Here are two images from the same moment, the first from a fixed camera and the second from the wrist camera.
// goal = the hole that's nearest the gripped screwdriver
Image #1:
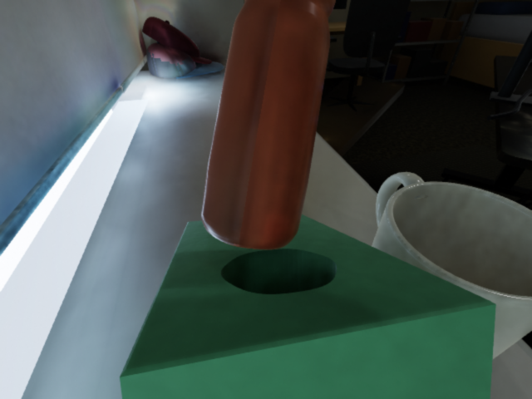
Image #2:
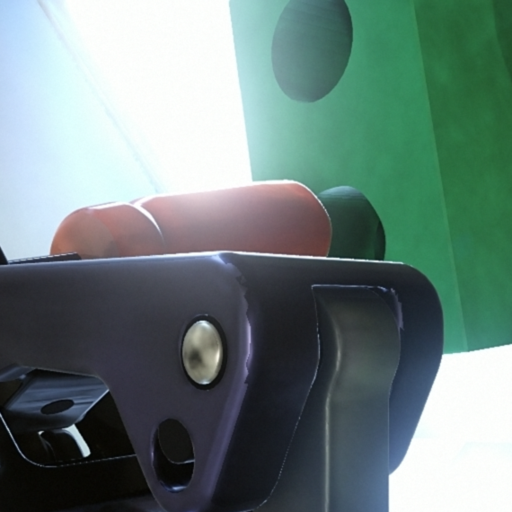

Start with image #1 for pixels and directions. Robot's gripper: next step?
Swing the gripped screwdriver's back end 12 deg left and 5 deg away from the camera, pivoting on its leading end. Shift the gripped screwdriver 10 mm right and 4 mm towards the camera. Then guide it straight in.
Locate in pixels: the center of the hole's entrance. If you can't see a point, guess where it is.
(278, 266)
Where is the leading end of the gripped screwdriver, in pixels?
(248, 233)
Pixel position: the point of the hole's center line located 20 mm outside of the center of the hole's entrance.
(276, 207)
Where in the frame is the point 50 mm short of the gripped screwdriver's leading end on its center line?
(274, 80)
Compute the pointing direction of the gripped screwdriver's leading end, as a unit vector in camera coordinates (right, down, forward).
[-0.17, 0.97, 0.19]
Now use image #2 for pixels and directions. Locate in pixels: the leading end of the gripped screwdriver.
(292, 232)
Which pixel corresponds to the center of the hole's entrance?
(338, 246)
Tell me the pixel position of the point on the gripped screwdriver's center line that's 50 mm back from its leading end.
(184, 248)
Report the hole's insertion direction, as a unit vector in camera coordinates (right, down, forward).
[0.72, -0.02, 0.69]
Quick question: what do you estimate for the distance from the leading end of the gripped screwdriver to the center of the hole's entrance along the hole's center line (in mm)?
11 mm
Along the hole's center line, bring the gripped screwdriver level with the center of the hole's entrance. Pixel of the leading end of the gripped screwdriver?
(316, 232)
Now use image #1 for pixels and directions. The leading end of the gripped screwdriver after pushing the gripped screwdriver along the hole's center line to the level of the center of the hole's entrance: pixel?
(250, 263)
